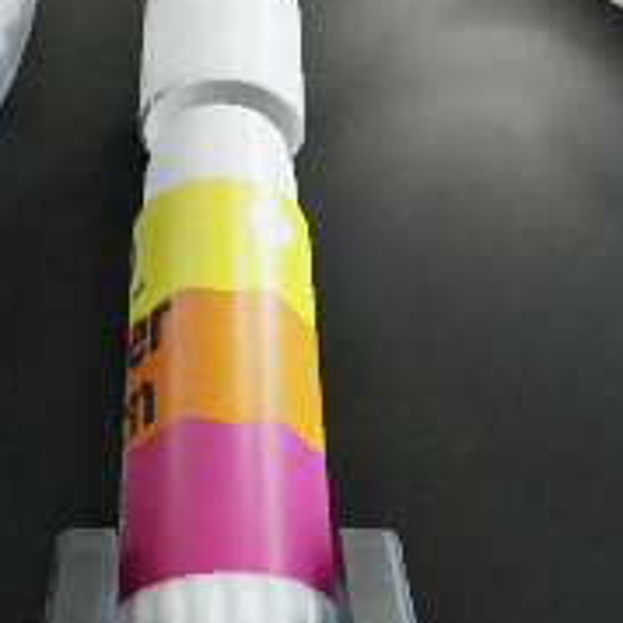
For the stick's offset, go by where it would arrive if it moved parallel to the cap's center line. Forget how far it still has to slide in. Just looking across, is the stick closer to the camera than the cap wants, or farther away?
closer
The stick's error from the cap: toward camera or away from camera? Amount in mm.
Toward camera, 2 mm.
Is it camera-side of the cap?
Yes.
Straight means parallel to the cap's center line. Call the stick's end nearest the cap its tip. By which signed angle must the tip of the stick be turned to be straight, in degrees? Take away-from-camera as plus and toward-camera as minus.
-9°
